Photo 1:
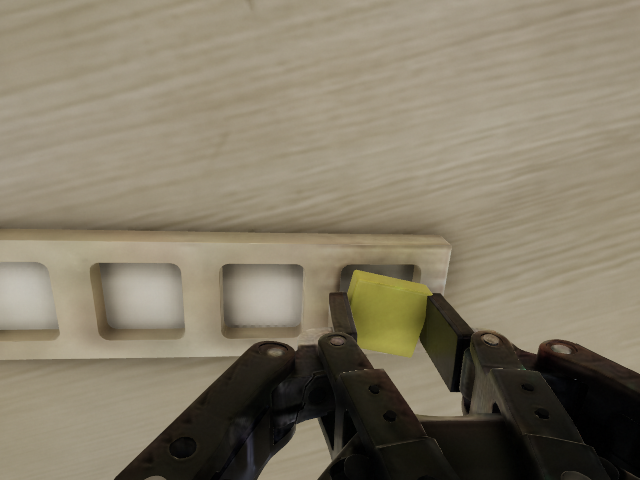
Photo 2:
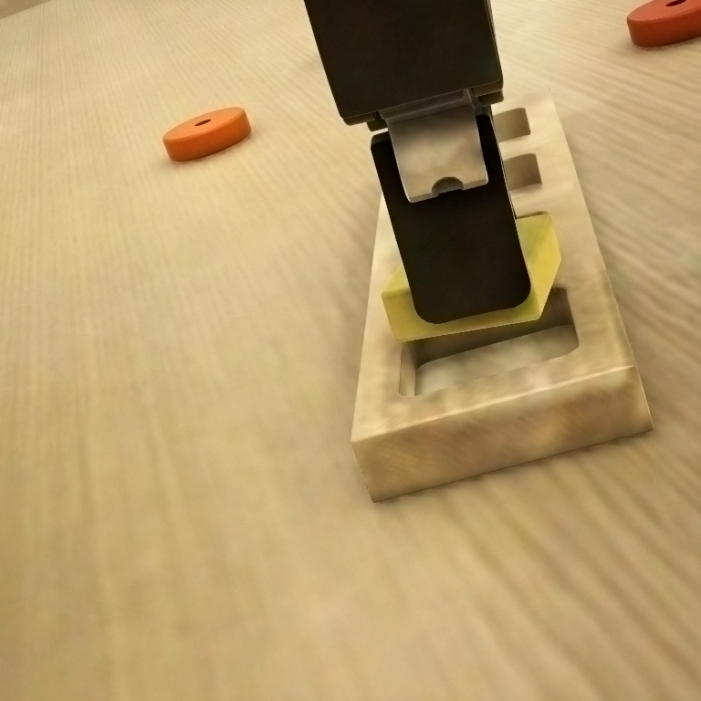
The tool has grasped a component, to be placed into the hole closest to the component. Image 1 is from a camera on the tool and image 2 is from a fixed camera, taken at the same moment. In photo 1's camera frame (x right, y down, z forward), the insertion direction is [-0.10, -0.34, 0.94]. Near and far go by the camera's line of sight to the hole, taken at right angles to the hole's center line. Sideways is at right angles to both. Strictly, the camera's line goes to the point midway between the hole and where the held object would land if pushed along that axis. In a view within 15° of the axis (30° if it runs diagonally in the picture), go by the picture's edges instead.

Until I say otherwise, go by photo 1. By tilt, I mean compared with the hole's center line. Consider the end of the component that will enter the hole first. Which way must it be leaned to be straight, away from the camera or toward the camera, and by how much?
Toward the camera, 3°
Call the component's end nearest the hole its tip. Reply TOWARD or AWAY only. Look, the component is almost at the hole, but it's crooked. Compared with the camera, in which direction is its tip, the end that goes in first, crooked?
AWAY
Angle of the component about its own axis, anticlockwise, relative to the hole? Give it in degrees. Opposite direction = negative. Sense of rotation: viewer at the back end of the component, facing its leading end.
-11
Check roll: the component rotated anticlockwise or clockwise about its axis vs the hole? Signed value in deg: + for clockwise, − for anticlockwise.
11
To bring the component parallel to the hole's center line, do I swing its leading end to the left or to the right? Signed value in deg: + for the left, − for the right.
1
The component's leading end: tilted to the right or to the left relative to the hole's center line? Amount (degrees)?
Right, 1 degree
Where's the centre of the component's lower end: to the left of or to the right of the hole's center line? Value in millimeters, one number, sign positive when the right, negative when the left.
0
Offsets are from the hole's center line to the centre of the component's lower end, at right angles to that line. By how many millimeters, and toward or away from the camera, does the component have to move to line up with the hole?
2 mm away from the camera.
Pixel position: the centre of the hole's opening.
(378, 302)
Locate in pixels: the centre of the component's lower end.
(380, 307)
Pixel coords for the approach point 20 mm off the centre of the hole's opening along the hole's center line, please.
(390, 326)
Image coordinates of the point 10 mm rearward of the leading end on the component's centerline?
(385, 319)
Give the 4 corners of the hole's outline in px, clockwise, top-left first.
(341, 264), (422, 264), (412, 336), (335, 337)
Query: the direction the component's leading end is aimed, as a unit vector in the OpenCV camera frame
[-0.06, -0.30, 0.95]
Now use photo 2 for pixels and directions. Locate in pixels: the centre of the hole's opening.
(485, 338)
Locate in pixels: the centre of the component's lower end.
(481, 301)
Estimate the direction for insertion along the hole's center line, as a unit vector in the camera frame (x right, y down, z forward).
[0.31, 0.87, 0.37]
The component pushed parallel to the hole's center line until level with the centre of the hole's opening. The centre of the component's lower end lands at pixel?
(491, 335)
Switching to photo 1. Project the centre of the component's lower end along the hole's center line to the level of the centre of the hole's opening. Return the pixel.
(376, 299)
